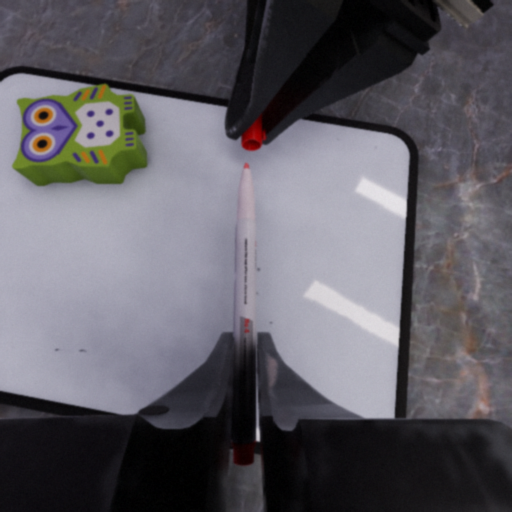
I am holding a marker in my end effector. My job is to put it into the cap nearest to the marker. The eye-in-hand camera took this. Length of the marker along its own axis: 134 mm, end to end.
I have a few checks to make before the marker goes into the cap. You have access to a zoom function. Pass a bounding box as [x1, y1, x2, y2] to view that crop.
[170, 130, 290, 250]
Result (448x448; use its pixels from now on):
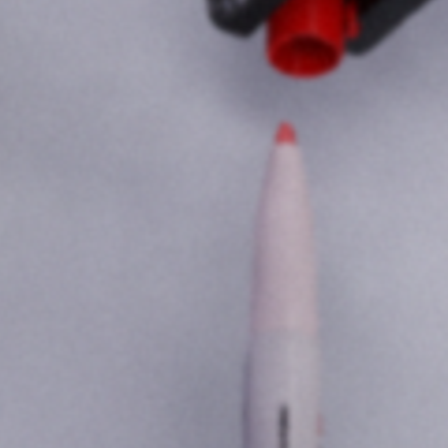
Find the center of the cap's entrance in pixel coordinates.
(305, 56)
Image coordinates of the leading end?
(285, 124)
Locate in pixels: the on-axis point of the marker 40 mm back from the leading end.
(283, 398)
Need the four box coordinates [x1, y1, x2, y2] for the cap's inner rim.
[272, 36, 337, 74]
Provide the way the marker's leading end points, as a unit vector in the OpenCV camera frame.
[0.00, -0.96, 0.29]
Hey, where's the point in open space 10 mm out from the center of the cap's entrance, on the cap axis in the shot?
(305, 122)
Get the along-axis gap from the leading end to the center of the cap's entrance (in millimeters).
8.2 mm
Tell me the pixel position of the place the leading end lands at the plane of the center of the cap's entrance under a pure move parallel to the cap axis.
(285, 71)
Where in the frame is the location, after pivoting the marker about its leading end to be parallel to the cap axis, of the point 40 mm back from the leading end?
(285, 403)
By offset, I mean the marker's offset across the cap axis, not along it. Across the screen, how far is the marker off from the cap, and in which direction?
2.6 mm to the left
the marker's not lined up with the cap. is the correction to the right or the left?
to the right
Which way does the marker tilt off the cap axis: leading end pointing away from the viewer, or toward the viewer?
away
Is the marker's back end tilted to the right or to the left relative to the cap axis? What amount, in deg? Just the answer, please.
0 degrees
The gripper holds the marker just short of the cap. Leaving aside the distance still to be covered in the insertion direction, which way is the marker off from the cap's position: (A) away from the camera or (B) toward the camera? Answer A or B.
A
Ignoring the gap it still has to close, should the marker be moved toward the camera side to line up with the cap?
Yes
